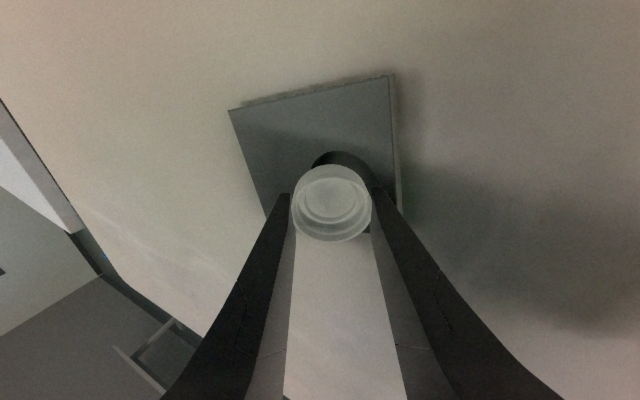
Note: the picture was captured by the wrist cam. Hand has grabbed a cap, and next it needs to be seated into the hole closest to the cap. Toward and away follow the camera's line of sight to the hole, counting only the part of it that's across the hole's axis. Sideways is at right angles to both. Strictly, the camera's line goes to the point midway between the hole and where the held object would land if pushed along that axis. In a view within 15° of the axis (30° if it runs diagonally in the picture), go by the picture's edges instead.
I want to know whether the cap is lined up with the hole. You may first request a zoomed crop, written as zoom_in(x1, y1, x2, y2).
zoom_in(290, 120, 410, 240)
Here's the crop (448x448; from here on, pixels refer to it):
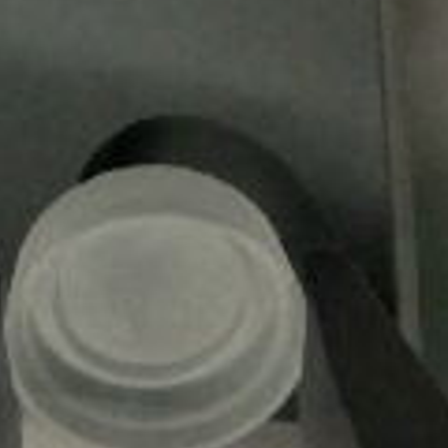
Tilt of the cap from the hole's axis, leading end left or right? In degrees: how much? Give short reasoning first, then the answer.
Leading end at (149, 285)
10 mm back along its center line: (154, 340)
If it were straight, that would be at (108, 331)
The difference has a component of 40.5 px right
At about 9.97 px/mm, that's 40.5 / 9.97 = 4.1 mm
Its tail end leans asin(4.1 / 10) = 24° that way, so its leading end points left
=> 24 deg left
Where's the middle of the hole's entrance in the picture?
(191, 247)
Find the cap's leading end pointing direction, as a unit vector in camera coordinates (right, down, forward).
[-0.02, -0.56, 0.83]
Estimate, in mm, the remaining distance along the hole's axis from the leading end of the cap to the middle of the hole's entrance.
10.5 mm
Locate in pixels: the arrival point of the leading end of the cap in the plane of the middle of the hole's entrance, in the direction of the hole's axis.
(186, 244)
